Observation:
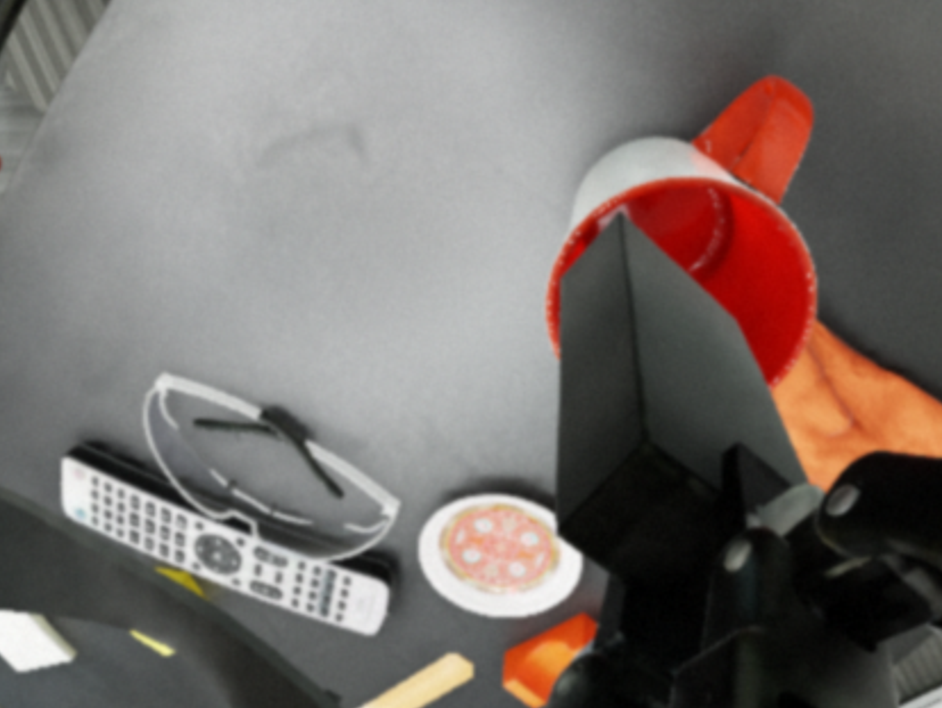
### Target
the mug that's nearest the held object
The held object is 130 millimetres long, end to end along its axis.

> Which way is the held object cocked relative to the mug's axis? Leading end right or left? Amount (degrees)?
0°

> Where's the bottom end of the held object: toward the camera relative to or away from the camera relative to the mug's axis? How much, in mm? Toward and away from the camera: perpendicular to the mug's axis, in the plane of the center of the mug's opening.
toward, 9.1 mm

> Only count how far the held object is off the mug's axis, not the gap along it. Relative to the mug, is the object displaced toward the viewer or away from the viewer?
Toward the viewer

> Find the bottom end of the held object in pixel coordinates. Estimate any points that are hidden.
(649, 297)

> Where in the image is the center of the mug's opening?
(684, 311)

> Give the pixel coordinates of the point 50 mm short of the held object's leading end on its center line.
(665, 368)

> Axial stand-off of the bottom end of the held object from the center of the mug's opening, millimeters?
3.1 mm

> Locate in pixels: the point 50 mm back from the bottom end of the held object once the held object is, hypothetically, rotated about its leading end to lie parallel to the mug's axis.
(664, 367)
